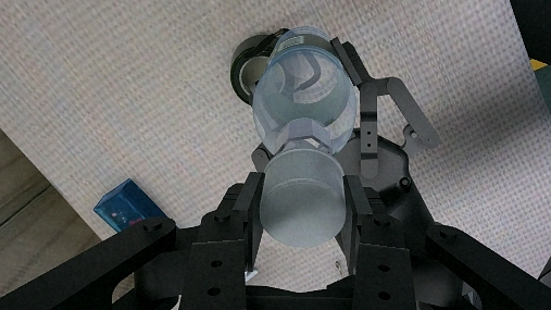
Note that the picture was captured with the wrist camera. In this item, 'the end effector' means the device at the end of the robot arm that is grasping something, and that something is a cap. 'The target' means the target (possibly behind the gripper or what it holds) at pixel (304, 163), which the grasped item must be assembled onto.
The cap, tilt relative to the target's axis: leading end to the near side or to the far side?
near side

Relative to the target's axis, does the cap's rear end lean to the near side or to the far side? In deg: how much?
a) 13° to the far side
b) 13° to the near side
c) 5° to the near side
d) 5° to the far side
d

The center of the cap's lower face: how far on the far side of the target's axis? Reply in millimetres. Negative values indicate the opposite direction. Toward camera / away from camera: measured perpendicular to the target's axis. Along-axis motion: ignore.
4.5

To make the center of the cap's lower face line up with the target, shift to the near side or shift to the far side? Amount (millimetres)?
near side, 4.5 mm

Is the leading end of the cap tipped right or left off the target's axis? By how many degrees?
right, 1°
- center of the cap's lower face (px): (304, 181)
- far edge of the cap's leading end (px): (303, 213)
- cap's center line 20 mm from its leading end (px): (302, 213)
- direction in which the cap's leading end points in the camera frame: [-0.01, -0.44, 0.90]
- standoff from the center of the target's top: 7.2 mm
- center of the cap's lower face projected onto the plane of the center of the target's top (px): (304, 172)
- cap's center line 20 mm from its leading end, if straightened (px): (303, 210)
